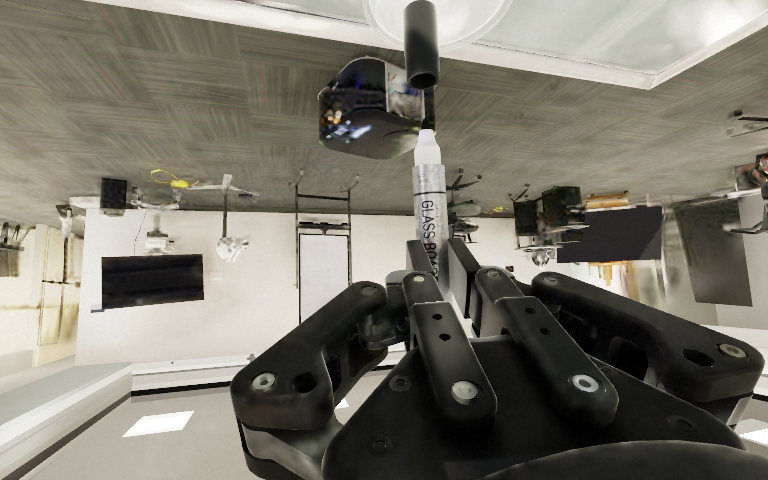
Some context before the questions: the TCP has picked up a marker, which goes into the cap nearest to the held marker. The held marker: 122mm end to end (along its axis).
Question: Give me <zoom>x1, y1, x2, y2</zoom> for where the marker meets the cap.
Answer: <zoom>350, 20, 500, 170</zoom>
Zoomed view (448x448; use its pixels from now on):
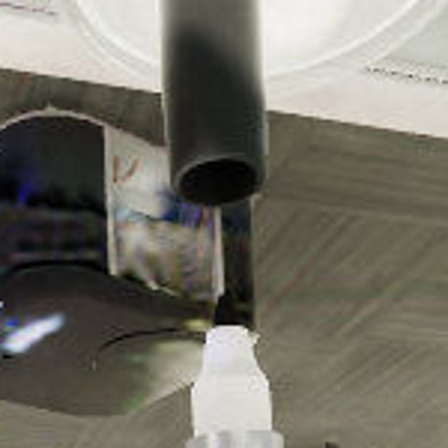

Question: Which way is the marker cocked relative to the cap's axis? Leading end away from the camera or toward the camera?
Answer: Toward
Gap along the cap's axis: 20.4 mm
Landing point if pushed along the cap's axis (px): (218, 177)
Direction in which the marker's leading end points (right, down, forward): [-0.06, -1.00, 0.03]
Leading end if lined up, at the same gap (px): (225, 298)
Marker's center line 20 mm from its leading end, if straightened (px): (230, 411)
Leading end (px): (224, 293)
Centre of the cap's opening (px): (218, 182)
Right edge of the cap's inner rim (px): (259, 178)

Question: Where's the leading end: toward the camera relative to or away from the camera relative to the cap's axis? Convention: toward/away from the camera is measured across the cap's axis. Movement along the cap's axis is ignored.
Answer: Toward

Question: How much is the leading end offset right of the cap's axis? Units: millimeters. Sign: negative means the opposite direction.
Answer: 0.0
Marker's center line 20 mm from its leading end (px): (231, 415)
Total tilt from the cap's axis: 6.0 degrees
